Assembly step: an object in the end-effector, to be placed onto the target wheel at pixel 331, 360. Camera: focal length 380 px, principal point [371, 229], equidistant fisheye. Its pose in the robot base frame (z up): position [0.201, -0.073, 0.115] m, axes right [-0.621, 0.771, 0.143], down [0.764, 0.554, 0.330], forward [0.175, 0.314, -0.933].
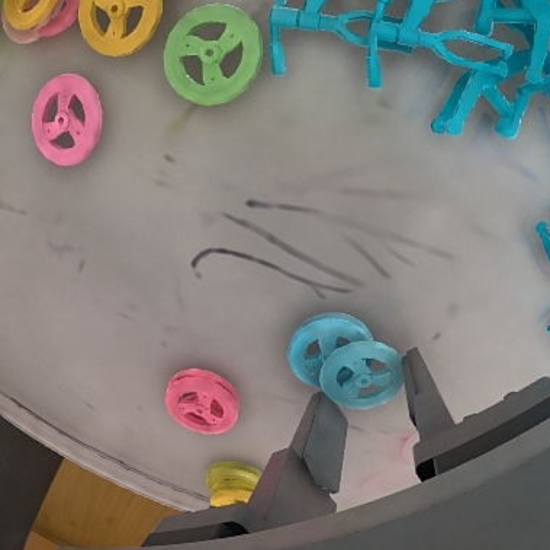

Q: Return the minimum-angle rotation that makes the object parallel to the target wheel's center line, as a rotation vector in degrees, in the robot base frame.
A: [-1, 0, 0]
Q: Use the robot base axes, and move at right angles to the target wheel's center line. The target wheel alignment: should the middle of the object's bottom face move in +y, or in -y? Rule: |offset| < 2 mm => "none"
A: -y
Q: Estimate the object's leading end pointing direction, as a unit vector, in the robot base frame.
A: [0.00, 0.01, -1.00]
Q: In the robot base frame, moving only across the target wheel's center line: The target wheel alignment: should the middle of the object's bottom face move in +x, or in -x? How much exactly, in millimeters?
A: 1.8 mm +x
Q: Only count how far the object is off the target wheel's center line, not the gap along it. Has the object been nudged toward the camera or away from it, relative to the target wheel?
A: Away from it
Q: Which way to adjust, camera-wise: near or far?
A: Near.
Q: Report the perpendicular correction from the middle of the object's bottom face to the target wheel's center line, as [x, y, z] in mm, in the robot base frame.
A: [1.8, -12.3, 0.0]
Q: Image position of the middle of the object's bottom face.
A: [362, 372]
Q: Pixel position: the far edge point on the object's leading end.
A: [366, 401]
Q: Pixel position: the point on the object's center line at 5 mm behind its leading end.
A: [364, 381]
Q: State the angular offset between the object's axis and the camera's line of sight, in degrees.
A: 41
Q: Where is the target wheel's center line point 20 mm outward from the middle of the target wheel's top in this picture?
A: [335, 399]
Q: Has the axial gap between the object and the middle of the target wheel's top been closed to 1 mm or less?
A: Yes
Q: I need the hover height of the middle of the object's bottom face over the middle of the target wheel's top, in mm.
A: 0.7
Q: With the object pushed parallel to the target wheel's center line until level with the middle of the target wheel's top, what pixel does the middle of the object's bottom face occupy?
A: [362, 371]
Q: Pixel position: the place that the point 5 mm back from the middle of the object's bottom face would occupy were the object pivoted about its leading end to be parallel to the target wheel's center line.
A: [364, 381]
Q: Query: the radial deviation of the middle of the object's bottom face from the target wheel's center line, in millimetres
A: 12.5
